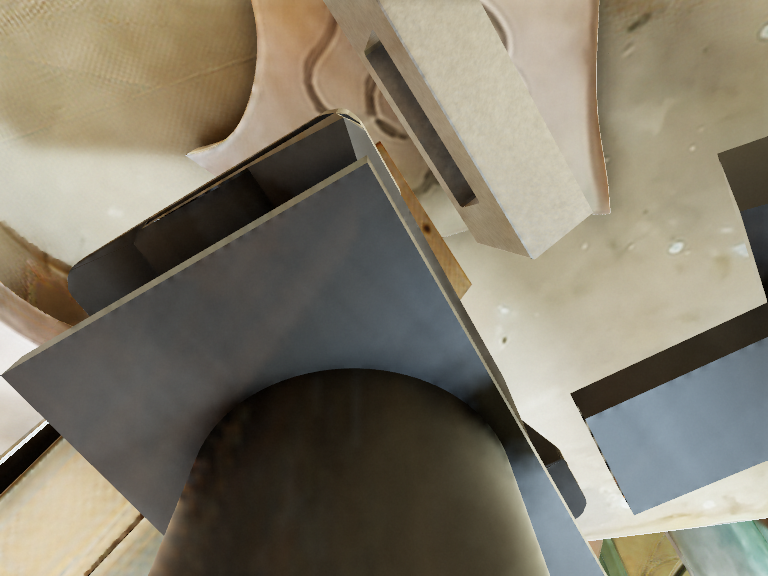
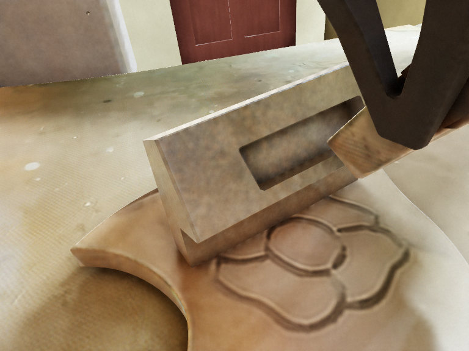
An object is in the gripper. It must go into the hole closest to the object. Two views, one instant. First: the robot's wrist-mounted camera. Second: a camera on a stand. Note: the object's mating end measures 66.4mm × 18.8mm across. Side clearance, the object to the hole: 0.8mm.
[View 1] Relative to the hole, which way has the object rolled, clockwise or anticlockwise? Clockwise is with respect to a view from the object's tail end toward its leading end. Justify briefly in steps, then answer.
Across its leading end, its midline runs from (366, 149) to (459, 290)
Matched to the hole, that would run from (365, 150) to (461, 290)
So it's rolled about 2° clockwise
Final answer: Clockwise

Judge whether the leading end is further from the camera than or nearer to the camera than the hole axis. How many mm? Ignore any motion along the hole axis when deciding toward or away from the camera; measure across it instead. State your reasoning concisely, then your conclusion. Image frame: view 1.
View 1: leading end at (415, 224), hole at (422, 128)
View 2: leading end at (399, 133), hole at (313, 140)
Let g be the gap along the axis, d the offset away from view 1's camera, and s the offset downward in view 1
s ≈ 25.3 mm
In view 1 it looks 21.2 mm out along the axis: 0.95 g + 0.32 d - 0.02 s = 21.2
In view 2 it looks -2.5 mm across the axis (down is positive): 0.84 d - 0.55 s = -2.5
Solving: g = 18.3 mm, d = 13.6 mm
Final answer: 13.6 mm further

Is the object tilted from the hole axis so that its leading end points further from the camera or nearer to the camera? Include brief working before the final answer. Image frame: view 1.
If it were straight, the object would be seen about 78° from end-on
It's seen about 53° from end-on
Its tail end leans 78 - 53 = 25° nearer to the camera, so its leading end points further from the camera
Final answer: Further
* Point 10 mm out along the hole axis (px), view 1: (399, 145)
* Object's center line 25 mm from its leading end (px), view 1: (375, 266)
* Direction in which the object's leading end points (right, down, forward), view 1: [0.58, -0.65, 0.50]
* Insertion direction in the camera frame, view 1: [0.78, -0.61, 0.10]
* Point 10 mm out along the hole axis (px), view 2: (329, 140)
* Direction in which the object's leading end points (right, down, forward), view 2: [-0.23, 0.32, 0.92]
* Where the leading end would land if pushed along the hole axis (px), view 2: (364, 134)
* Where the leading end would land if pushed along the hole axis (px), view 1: (454, 193)
